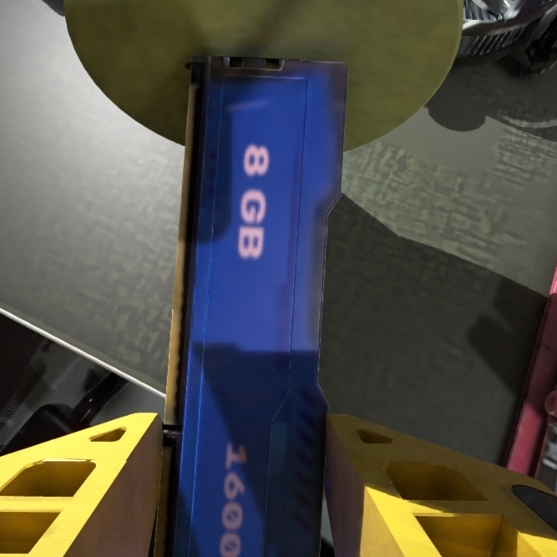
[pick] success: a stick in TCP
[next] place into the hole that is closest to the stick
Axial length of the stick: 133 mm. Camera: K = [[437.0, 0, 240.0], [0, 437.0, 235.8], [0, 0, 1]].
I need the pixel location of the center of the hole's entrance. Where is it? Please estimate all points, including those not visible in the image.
(257, 69)
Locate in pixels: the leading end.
(268, 60)
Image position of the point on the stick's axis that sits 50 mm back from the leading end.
(252, 293)
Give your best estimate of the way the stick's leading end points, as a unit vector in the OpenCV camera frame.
[0.07, -1.00, 0.05]
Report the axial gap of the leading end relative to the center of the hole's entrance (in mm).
2.5 mm
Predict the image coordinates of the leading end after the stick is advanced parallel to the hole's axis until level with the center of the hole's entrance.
(268, 51)
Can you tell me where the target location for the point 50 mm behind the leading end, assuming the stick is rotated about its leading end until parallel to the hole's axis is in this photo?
(247, 286)
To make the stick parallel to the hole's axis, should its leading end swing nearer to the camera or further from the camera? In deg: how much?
Further, 18 degrees
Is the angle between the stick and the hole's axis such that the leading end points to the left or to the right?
Left
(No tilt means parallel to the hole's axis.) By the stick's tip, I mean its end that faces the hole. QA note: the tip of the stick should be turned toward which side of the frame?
Right
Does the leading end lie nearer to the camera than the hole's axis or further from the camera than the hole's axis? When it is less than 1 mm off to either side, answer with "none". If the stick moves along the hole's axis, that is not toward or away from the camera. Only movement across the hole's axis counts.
Nearer
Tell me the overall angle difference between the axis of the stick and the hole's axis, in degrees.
18 degrees
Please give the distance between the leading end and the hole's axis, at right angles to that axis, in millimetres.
6.3 mm
